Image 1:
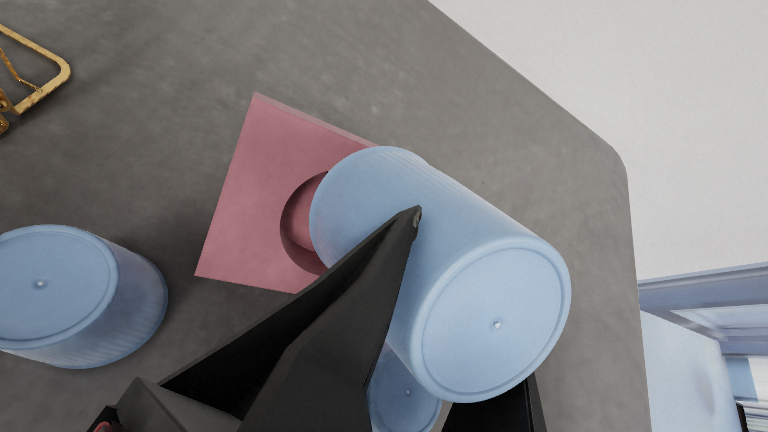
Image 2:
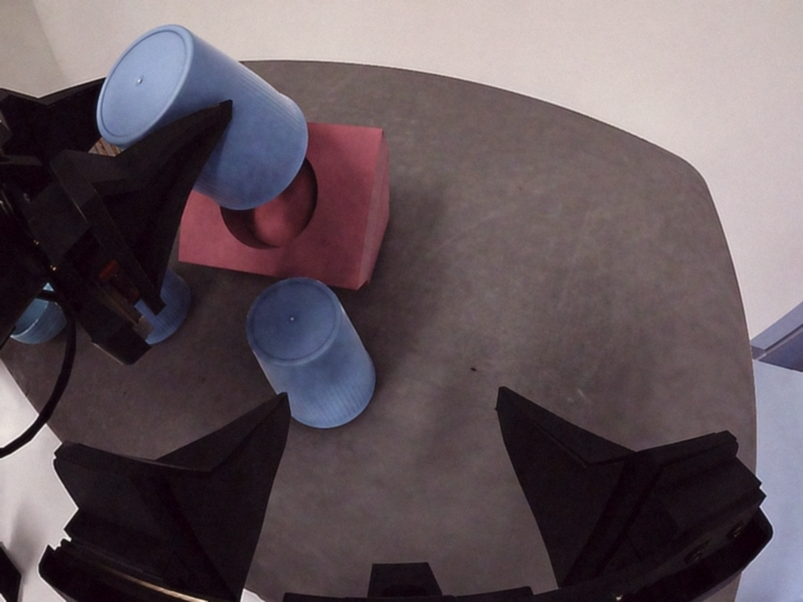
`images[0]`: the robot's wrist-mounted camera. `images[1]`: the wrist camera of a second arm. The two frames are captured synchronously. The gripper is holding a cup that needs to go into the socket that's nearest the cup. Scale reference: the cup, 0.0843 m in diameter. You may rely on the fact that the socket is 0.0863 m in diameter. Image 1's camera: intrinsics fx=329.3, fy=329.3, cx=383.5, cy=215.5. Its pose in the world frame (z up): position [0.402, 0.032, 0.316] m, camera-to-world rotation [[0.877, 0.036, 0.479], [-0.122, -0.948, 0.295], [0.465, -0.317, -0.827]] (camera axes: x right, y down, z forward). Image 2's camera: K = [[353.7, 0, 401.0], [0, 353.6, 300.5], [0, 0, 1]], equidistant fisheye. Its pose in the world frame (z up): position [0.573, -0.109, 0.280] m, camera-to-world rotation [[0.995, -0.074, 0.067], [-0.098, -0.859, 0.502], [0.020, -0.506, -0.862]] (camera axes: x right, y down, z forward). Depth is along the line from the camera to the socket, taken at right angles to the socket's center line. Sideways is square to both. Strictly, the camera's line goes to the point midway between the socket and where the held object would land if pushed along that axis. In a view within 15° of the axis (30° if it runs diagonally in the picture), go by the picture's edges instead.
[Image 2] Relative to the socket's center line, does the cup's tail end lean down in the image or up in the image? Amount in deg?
up, 5 degrees

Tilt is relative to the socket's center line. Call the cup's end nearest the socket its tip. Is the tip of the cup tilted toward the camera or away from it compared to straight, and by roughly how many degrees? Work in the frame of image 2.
Toward the camera, 3°

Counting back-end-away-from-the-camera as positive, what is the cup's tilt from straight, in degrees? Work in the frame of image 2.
3 degrees

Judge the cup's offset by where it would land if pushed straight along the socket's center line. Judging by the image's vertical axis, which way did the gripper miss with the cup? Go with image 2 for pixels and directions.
Up
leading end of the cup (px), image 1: x=381, y=218
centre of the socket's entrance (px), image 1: x=341, y=226
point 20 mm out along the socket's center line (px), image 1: x=347, y=238
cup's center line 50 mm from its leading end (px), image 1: x=416, y=251
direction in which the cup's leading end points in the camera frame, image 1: [-0.33, -0.29, 0.90]
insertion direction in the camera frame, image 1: [-0.32, -0.39, 0.87]
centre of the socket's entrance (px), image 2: x=265, y=194
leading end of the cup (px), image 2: x=248, y=148
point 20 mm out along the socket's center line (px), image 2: x=254, y=192
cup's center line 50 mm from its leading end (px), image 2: x=208, y=122
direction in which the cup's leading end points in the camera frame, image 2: [0.06, -0.10, 0.99]
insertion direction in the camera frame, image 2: [0.04, -0.20, 0.98]
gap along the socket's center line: 45.9 mm
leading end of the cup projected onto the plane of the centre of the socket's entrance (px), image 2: x=274, y=159
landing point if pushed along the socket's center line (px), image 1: x=361, y=192

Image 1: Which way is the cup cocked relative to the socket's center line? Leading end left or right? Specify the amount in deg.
left, 1 degree
